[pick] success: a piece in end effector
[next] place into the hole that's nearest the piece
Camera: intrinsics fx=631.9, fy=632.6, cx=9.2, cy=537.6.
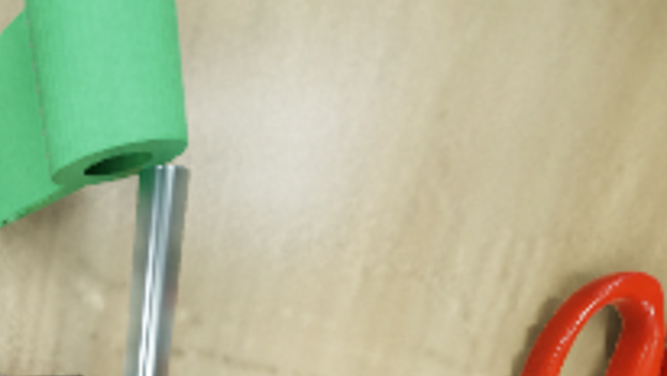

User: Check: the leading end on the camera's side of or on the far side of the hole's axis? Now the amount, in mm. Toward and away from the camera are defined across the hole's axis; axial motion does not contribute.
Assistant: Can't tell exactly from this view: probably between 2.0 mm to the camera's side and 10.0 mm to the far side. A closer look or another angle would help.

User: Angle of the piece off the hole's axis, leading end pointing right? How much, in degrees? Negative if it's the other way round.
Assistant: 11.8

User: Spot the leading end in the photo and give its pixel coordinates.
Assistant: (164, 169)

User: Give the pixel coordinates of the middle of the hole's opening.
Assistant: (118, 164)

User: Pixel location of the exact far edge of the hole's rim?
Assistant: (120, 172)

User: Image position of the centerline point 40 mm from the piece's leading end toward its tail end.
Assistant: (147, 363)

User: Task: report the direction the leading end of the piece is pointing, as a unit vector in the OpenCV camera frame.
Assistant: [0.02, -0.95, -0.32]

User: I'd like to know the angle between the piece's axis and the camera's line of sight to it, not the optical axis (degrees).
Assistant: 78.2°

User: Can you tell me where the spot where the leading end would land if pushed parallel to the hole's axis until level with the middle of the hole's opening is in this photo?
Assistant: (163, 158)

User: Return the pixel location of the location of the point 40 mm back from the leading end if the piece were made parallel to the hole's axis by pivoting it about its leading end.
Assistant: (183, 361)

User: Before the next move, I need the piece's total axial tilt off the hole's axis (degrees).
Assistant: 11.8°
